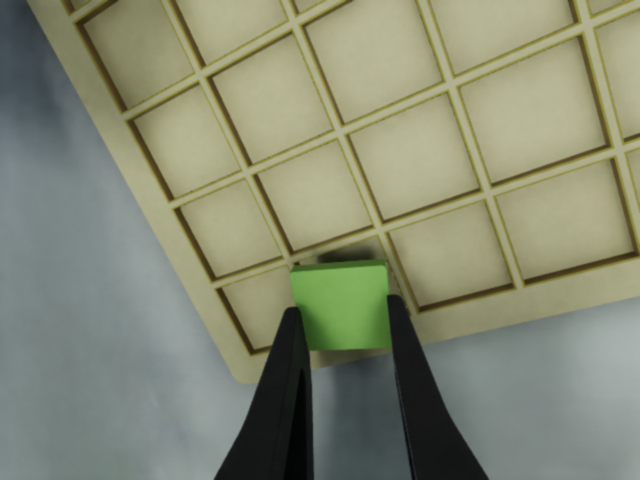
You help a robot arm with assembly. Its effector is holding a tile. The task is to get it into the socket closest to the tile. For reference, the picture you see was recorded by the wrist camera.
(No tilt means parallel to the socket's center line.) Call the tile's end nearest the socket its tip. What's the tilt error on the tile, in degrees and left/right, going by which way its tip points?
7° left
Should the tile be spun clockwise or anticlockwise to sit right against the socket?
anticlockwise
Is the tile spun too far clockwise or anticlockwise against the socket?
clockwise
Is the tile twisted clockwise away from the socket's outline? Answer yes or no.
Yes
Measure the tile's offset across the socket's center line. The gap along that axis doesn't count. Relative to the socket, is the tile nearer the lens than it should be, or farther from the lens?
Nearer
